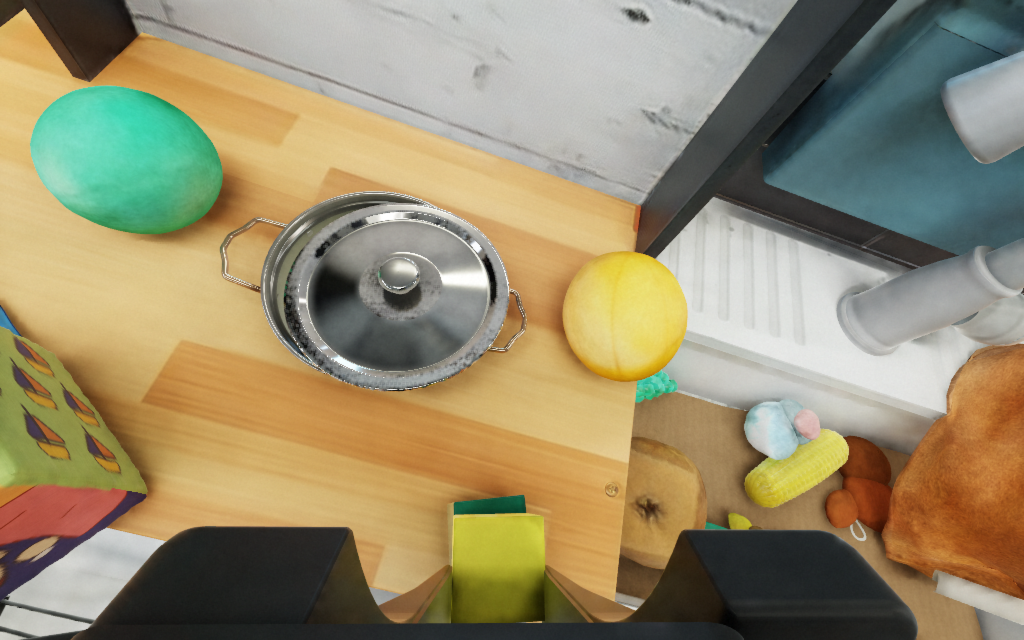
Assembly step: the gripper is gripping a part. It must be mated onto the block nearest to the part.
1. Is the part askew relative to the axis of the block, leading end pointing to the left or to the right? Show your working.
Leading end at [491, 556]
20 mm back along its center line: [497, 564]
If it were straight, that would be at [502, 562]
The difference has a component of 4.9 px to the left
At about 2.94 px/mm, that's 4.9 / 2.94 = 1.7 mm
Its back end leans asin(1.7 / 20) = 5° that way, so its leading end points to the right
=> Right

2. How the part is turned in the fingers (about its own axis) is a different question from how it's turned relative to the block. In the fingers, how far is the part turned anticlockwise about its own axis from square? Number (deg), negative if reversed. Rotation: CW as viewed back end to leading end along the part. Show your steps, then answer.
Across its leading end, its midline runs from [451, 558] to [530, 555]
Square in the fingers, that would run from [451, 557] to [530, 556]
So it's rolled about 1° anticlockwise
=> 1

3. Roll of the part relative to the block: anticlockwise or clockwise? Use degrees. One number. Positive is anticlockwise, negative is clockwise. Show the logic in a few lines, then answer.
Across its leading end, its midline runs from [451, 558] to [530, 555]
Matched to the block, that would run from [451, 561] to [529, 552]
So it's rolled about 4° clockwise
=> -4

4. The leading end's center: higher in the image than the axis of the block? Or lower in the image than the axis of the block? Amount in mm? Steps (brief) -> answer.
Leading end at [491, 556], block at [493, 538]
Gap along the axis ≈ 2.0 mm
Pushed straight on, it lands at [490, 556]
Its miss has a component of 17.9 px toward the bottom of the picture
Scale that way ≈ 2.95 px/mm
Offset = 17.9 / 2.95 = 6.1 mm
=> 6.1 mm lower

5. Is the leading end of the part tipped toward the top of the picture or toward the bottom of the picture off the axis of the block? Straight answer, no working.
Up

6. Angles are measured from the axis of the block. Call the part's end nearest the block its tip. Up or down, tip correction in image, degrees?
Down 2°
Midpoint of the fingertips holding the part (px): [494, 576]
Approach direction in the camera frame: [-0.22, 0.40, 0.89]
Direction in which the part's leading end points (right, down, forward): [-0.14, 0.38, 0.92]
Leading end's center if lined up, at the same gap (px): [494, 538]
